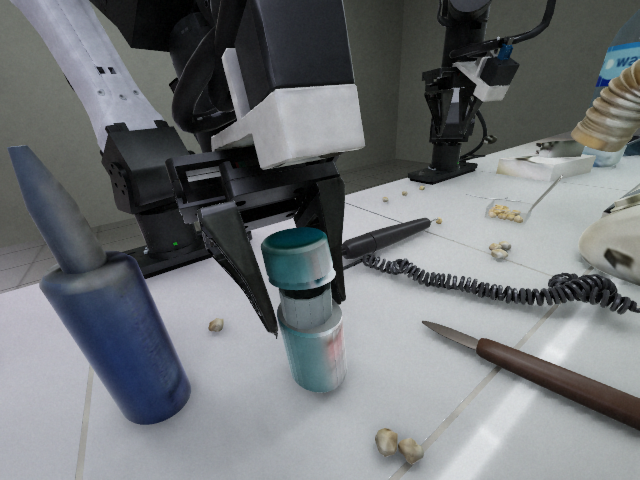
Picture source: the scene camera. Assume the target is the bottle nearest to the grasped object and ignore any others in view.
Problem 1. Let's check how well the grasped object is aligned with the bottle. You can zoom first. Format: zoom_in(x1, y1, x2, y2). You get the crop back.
zoom_in(240, 200, 360, 320)
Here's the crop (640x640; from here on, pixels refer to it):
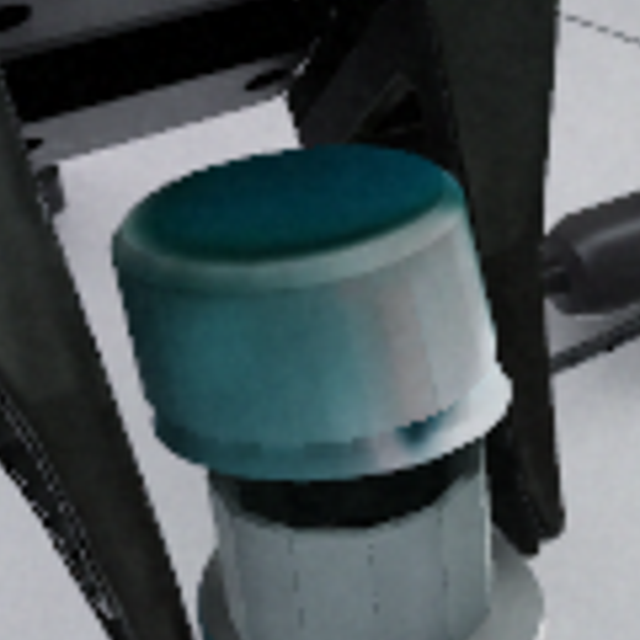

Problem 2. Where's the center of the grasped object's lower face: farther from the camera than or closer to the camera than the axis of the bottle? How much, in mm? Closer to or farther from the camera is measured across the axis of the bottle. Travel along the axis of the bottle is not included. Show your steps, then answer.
Leading end at (328, 397), bottle at (345, 449)
Gap along the axis ≈ 4.2 mm
Pushed straight on, it lands at (331, 428)
Its miss has a component of 23.2 px farther from the camera
Scale that way ≈ 5.18 px/mm
Offset = 23.2 / 5.18 = 4.5 mm
So: Farther, 4.5 mm

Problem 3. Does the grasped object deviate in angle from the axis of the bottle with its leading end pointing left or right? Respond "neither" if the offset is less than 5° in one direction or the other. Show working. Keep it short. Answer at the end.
Leading end at (328, 397)
20 mm back along its center line: (300, 228)
If it were straight, that would be at (309, 239)
The difference has a component of 8.2 px left
At about 9.4 px/mm, that's 8.2 / 9.4 = 0.9 mm
Its tail end leans asin(0.9 / 20) = 3° that way, so its leading end points right
So: neither

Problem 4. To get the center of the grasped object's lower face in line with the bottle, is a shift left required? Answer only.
No

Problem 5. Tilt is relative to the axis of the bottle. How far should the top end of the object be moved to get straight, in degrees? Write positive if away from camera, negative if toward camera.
-9°

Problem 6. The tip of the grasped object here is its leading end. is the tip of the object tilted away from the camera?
no
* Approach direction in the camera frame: [0.07, 0.89, 0.44]
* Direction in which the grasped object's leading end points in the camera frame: [0.13, 0.95, 0.30]
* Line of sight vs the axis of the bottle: 55°
